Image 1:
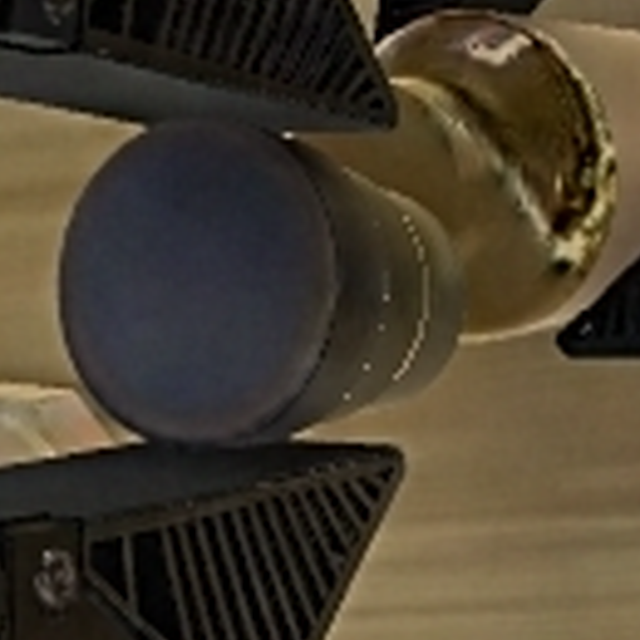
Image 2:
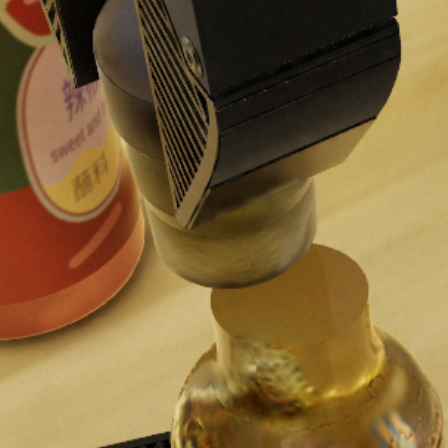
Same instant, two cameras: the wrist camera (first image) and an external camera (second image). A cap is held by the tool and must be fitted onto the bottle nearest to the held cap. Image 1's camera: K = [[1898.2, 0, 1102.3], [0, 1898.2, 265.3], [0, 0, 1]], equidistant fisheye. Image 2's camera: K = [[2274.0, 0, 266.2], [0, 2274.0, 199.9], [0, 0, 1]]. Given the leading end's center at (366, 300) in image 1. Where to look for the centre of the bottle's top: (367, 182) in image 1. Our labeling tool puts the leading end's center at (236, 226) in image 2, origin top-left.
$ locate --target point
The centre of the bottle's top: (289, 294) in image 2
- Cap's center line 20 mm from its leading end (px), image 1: (295, 294)
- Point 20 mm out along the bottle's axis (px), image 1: (288, 188)
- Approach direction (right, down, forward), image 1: [0.09, -0.07, 0.99]
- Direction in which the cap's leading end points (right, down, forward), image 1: [0.02, 0.05, 1.00]
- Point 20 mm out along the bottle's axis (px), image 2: (276, 195)
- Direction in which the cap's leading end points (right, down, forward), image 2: [0.11, 0.67, 0.73]
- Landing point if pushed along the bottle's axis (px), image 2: (239, 249)
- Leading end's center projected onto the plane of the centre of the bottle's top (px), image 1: (384, 296)
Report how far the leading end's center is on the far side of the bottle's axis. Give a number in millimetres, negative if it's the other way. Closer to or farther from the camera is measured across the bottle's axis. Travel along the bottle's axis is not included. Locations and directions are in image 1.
0
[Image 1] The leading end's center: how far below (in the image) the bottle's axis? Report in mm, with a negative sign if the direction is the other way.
14
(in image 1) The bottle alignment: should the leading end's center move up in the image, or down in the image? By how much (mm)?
Up, 14 mm
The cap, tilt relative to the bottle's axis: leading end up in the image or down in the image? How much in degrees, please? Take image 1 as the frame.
Down, 6.3 degrees
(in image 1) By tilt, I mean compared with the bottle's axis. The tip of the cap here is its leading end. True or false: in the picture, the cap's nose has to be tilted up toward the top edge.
True
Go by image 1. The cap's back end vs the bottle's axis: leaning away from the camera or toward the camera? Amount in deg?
Toward, 4.4 degrees
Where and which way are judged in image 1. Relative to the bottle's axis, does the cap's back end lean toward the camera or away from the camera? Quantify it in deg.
Toward, 4.4 degrees
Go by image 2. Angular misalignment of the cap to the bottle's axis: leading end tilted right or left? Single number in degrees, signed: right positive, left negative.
1.0
